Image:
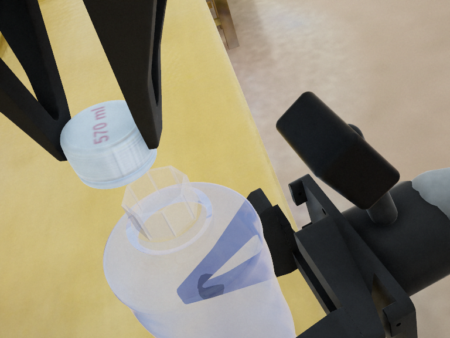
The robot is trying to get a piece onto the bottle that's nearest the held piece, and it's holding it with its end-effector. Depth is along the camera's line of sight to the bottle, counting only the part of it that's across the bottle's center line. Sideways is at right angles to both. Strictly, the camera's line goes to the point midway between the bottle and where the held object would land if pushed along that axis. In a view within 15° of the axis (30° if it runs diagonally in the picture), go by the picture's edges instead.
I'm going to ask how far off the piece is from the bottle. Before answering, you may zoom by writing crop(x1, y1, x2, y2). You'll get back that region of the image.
crop(0, 70, 180, 250)
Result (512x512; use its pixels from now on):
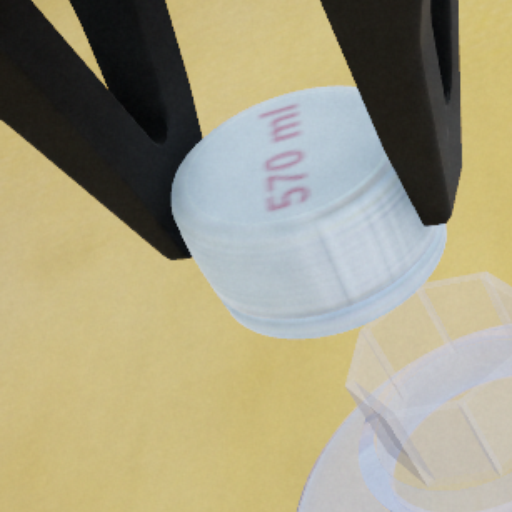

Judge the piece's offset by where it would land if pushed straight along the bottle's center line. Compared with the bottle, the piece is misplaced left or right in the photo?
Left

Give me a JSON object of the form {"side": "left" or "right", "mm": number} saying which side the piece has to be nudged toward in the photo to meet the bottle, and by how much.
{"side": "right", "mm": 7}

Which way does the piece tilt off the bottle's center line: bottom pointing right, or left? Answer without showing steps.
left

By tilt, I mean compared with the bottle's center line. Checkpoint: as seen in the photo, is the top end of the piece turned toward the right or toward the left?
right

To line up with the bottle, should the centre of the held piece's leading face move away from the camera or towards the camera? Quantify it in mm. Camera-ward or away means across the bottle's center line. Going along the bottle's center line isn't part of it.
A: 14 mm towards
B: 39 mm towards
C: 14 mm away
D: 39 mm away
A

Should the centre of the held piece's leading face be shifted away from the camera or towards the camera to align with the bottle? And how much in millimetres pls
14 mm towards

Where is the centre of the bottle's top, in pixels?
[438, 341]

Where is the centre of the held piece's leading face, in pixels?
[335, 258]

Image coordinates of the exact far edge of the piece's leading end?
[304, 200]

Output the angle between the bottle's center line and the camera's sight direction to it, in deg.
50

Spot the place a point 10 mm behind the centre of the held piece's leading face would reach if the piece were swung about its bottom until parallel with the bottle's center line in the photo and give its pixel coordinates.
[304, 205]

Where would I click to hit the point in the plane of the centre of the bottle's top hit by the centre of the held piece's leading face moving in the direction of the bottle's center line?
[365, 309]

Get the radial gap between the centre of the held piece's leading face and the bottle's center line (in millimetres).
16
